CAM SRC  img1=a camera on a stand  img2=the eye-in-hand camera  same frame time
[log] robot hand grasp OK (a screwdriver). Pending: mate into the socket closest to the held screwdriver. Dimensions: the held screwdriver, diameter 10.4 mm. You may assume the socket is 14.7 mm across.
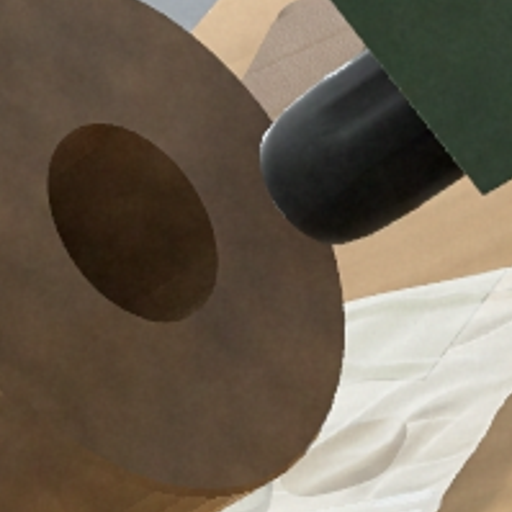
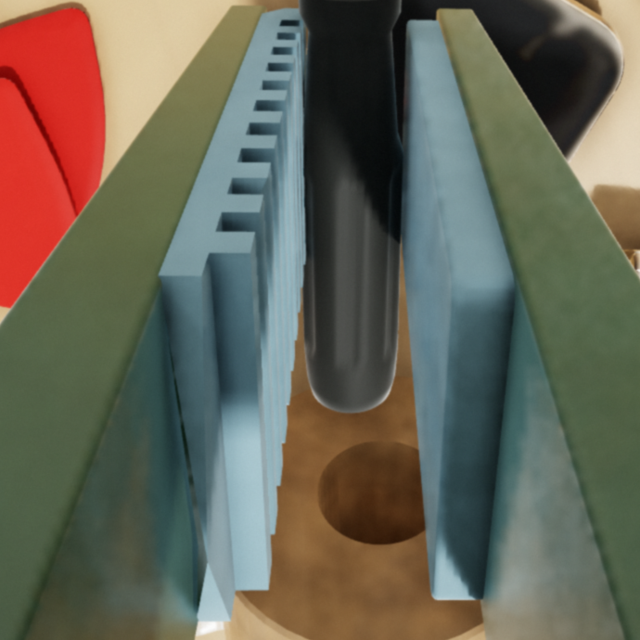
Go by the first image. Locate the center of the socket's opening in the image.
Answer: (134, 221)

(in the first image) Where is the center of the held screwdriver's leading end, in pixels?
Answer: (303, 189)

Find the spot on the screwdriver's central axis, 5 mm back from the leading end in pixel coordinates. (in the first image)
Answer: (353, 154)

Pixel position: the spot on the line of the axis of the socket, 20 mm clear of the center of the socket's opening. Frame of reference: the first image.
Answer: (334, 84)

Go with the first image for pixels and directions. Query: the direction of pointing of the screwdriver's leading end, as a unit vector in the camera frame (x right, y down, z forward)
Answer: [-0.63, 0.49, 0.60]

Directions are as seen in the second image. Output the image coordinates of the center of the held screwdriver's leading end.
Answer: (351, 390)

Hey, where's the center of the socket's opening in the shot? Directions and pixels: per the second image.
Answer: (381, 489)

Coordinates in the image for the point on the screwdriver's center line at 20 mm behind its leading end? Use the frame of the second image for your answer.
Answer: (350, 244)

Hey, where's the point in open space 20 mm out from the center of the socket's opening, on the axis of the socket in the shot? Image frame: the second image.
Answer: (379, 352)

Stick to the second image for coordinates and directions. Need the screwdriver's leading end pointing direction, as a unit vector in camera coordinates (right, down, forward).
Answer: [-0.02, 0.89, 0.46]

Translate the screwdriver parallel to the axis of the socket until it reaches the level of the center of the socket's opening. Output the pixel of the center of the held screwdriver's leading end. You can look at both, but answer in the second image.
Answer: (353, 457)

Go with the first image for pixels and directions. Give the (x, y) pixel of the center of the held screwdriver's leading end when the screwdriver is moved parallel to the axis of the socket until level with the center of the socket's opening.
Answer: (200, 257)

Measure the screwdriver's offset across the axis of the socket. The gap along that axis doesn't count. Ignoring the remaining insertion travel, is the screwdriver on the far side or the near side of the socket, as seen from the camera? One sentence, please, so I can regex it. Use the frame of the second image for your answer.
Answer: It is on the far side.

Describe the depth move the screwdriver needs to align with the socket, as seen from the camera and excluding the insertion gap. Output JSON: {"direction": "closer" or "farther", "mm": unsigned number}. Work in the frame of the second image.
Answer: {"direction": "closer", "mm": 4.9}

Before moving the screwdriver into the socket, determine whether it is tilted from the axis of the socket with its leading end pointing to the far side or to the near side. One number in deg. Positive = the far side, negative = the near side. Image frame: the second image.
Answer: +1

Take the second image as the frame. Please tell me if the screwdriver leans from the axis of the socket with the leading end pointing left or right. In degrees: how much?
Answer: 1° left

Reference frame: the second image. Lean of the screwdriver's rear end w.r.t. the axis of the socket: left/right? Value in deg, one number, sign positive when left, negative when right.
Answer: -1

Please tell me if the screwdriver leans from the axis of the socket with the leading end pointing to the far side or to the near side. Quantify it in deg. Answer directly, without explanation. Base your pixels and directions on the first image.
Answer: 1° to the far side

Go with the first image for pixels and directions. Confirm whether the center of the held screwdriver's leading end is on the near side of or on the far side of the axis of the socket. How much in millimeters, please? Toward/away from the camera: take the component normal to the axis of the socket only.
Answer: 3.7 mm to the far side

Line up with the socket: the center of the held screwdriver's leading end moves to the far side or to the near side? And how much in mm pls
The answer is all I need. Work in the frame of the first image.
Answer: 3.7 mm to the near side
